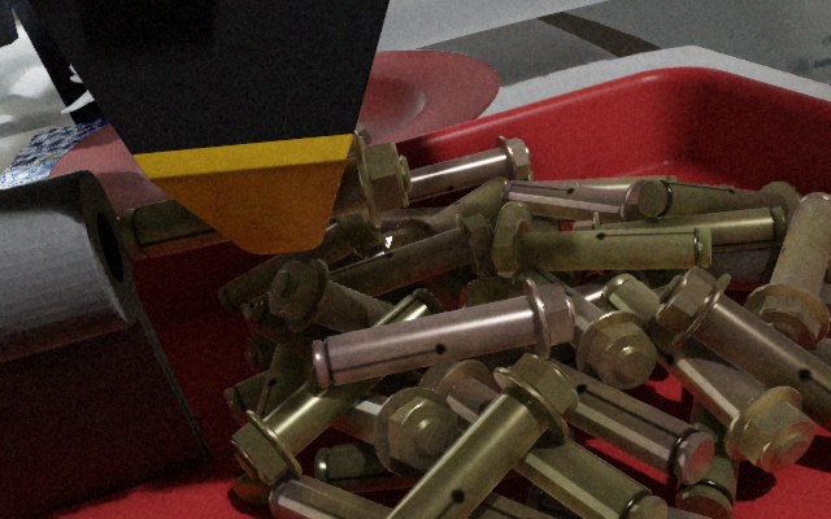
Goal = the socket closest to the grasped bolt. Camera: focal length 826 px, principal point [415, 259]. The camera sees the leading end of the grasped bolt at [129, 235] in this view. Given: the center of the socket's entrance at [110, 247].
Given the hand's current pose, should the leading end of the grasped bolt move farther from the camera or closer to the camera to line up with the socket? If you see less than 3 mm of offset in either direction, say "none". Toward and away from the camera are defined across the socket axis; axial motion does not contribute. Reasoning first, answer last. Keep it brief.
Leading end at [129, 235], socket at [110, 247]
Gap along the axis ≈ 3.4 mm
Pushed straight in, it lands at [112, 239]
Its miss has a component of 4.2 px farther from the camera
Scale that way ≈ 1.02 px/mm
Offset = 4.2 / 1.02 = 4.1 mm
So: closer
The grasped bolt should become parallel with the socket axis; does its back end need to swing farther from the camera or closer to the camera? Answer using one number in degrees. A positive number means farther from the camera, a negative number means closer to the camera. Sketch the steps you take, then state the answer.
If it were straight, the grasped bolt would be seen about 80° from end-on
It's seen about 68° from end-on
Its back end leans 80 - 68 = 12° closer to the camera, so its leading end points farther from the camera
So: +12
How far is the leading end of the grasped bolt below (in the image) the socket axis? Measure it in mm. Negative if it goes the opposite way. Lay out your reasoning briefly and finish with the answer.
Leading end at [129, 235], socket at [110, 247]
Gap along the axis ≈ 3.4 mm
Pushed straight in, it lands at [112, 239]
Its miss has a component of 7.0 px up in the image
Scale that way ≈ 4.87 px/mm
Offset = 7.0 / 4.87 = 1.4 mm
So: -1.4
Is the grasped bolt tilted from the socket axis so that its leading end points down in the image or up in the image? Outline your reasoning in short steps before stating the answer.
Leading end at [129, 235]
50 mm back along its center line: [360, 183]
If it were straight, that would be at [359, 175]
The difference has a component of 8.3 px down in the image
At about 4.75 px/mm, that's 8.3 / 4.75 = 1.7 mm
Its back end leans asin(1.7 / 50) = 2° that way, so its leading end points up in the image
So: up
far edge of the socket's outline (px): [117, 245]
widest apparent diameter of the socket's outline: 74 px
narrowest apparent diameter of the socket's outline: 16 px
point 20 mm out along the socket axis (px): [207, 222]
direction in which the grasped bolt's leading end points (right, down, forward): [-0.98, 0.21, 0.06]
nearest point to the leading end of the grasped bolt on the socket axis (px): [127, 243]
